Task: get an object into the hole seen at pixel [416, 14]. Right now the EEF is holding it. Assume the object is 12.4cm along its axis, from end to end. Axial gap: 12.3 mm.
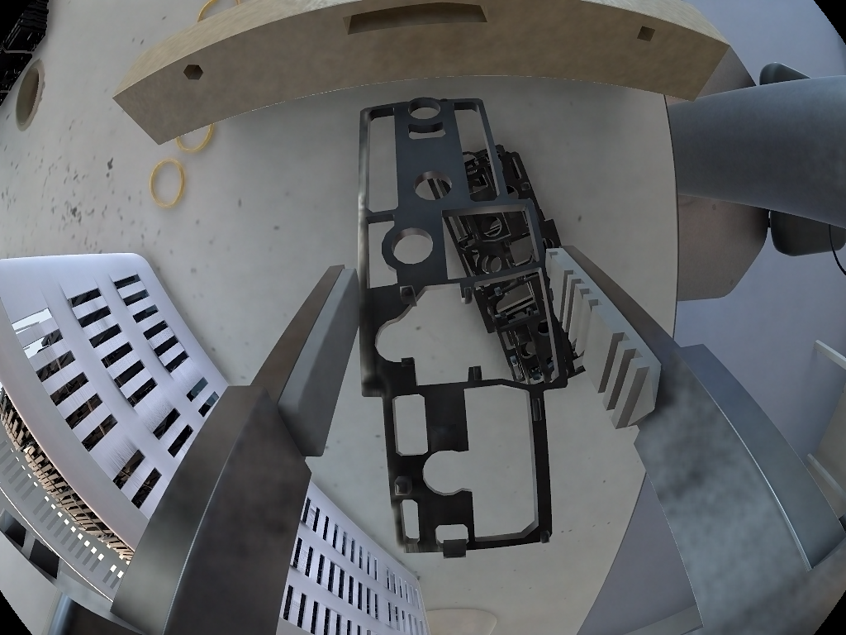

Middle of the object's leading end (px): [420, 101]
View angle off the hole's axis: 26°
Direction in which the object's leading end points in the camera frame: [-0.08, -0.96, 0.27]
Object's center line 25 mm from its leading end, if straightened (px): [425, 157]
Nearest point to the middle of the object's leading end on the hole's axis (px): [417, 33]
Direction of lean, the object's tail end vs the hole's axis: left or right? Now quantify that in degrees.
Right, 1°
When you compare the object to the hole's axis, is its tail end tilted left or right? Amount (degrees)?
Right, 1°
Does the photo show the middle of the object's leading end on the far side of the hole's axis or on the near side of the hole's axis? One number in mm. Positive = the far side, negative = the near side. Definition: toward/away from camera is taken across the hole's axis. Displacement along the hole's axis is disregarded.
26.5
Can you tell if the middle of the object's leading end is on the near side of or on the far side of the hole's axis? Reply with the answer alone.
Far side
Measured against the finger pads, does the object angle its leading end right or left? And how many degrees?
Left, 1°
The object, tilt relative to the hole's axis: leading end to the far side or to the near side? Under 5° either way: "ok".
ok
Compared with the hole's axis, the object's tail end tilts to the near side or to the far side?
Near side
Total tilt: 2°
